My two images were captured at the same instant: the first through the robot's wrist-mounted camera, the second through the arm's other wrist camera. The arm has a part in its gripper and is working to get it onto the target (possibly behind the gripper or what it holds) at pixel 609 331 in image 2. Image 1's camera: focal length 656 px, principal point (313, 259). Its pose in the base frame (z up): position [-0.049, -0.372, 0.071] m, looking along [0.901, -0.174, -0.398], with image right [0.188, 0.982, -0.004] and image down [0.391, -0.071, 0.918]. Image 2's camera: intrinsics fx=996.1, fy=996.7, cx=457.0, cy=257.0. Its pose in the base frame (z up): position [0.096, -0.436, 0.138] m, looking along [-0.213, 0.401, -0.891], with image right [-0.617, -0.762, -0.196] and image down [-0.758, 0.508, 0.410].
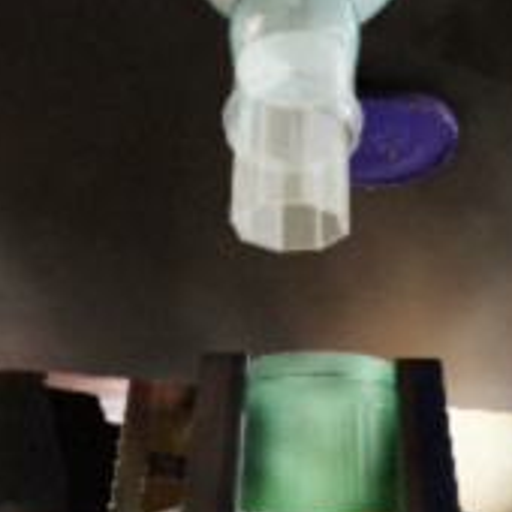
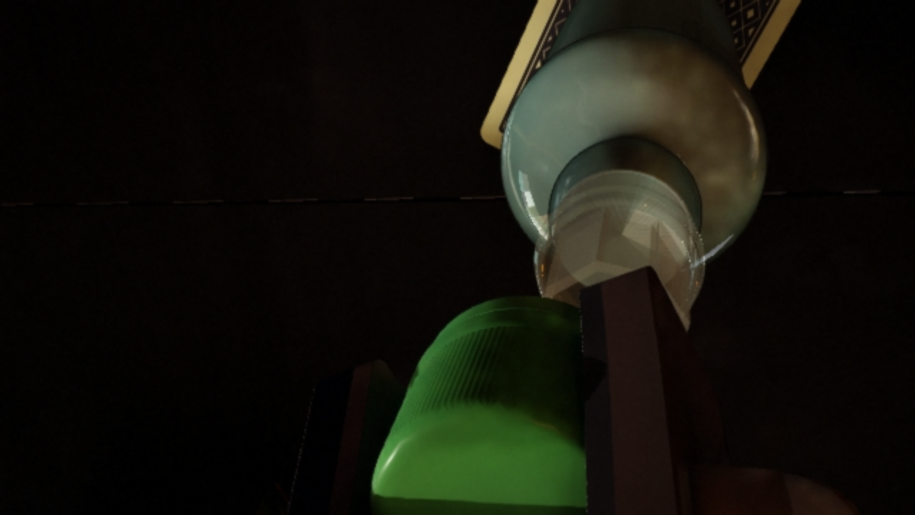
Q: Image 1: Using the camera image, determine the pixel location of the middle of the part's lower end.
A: (319, 369)

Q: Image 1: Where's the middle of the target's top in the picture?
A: (291, 227)

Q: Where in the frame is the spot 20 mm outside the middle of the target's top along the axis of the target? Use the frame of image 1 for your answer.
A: (289, 341)

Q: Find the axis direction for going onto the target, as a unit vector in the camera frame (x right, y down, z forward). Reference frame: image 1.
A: [0.00, -0.92, 0.40]

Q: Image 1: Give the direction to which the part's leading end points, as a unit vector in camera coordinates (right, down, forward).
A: [0.01, -0.92, 0.39]

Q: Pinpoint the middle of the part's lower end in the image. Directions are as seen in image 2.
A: (531, 395)

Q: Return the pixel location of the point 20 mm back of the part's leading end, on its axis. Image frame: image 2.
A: (504, 508)

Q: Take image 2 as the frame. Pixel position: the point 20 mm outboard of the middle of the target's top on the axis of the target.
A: (599, 415)

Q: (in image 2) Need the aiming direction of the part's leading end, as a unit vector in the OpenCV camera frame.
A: [0.19, -0.40, 0.90]

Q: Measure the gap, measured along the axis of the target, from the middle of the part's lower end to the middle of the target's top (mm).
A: 22.9 mm

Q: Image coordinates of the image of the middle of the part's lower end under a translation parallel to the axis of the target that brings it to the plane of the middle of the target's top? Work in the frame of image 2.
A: (554, 302)

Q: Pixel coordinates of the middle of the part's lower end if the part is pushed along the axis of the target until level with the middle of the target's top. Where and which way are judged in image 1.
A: (319, 243)

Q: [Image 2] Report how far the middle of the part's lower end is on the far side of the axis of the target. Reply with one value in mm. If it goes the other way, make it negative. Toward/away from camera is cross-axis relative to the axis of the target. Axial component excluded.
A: -2.8

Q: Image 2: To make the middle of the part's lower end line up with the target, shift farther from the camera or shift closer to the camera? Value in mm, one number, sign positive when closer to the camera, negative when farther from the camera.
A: -2.8

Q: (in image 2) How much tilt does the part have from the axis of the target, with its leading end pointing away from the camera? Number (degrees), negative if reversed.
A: 1

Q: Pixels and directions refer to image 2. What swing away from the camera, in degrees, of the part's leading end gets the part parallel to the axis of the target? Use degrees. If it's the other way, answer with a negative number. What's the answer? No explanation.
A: -1

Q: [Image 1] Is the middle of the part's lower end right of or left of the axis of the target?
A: Right

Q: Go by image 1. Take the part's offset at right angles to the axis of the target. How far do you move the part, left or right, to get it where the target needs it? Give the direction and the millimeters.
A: 5.0 mm left

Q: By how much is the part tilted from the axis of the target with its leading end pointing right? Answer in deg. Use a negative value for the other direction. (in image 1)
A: 0

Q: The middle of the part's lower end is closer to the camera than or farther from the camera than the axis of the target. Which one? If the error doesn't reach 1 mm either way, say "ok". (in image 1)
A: Farther

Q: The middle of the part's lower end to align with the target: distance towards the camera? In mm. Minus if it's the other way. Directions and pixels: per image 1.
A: 6.6

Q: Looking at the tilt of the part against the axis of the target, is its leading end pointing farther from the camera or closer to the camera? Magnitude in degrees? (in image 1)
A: Closer, 1 deg
